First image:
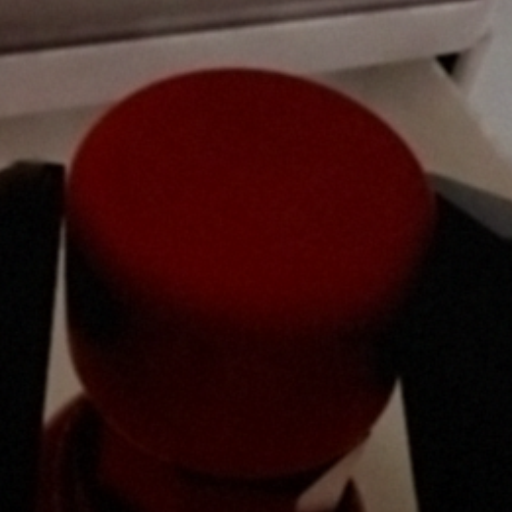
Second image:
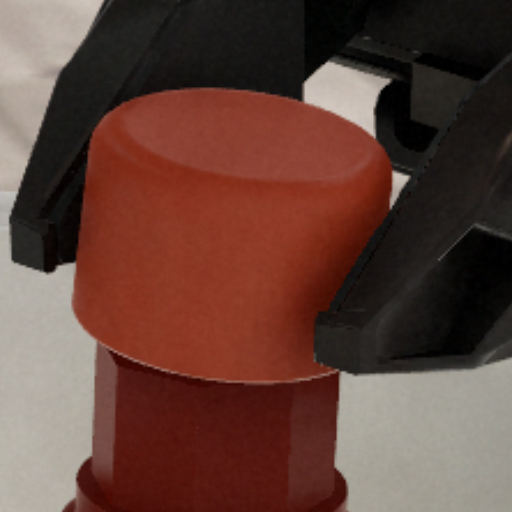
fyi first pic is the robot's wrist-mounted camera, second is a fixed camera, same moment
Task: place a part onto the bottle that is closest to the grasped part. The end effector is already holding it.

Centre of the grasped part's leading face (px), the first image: (230, 328)
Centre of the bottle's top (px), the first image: (241, 369)
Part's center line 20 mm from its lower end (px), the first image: (251, 176)
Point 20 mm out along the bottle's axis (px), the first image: (285, 228)
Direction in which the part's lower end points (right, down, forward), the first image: [0.00, 0.77, 0.64]
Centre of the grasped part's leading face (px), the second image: (220, 322)
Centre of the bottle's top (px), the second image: (216, 344)
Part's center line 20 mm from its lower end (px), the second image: (244, 137)
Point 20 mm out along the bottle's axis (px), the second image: (225, 157)
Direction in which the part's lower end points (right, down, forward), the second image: [-0.10, 0.91, 0.41]
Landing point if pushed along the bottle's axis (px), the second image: (219, 353)
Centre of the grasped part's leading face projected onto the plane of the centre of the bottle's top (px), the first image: (224, 349)
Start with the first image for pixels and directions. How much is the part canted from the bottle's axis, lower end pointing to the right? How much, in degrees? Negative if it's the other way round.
5
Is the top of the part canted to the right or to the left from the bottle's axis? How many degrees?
Left, 5°
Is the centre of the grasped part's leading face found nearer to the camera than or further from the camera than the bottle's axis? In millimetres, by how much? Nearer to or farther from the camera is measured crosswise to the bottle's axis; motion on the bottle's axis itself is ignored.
Further, 2 mm
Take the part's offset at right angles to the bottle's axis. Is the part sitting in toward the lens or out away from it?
out
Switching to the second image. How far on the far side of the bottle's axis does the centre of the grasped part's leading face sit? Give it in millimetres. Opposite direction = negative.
-2
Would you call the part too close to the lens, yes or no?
Yes
